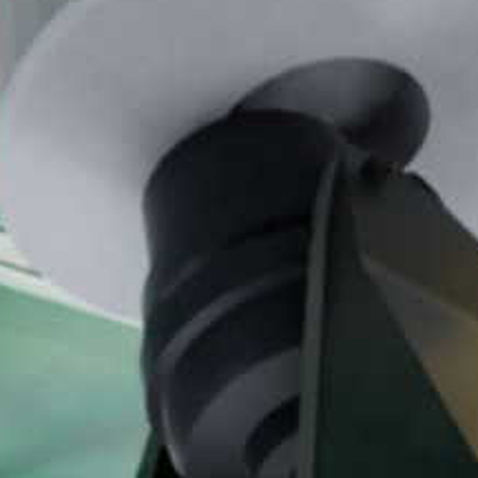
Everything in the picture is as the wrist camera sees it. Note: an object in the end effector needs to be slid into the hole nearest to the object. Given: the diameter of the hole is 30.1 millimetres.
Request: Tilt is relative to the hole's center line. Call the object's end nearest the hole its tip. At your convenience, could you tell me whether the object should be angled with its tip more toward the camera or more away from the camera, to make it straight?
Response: Toward
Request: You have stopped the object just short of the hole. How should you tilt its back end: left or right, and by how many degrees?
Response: Left, 1.8°
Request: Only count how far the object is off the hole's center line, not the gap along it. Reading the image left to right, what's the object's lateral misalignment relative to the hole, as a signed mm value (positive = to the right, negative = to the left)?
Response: -11 mm
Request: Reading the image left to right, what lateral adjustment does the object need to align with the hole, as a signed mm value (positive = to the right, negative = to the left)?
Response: +11 mm
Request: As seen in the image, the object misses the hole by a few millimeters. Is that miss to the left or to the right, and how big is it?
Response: To the left, 11 mm
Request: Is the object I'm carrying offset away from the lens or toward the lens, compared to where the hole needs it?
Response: It's offset away from the lens.
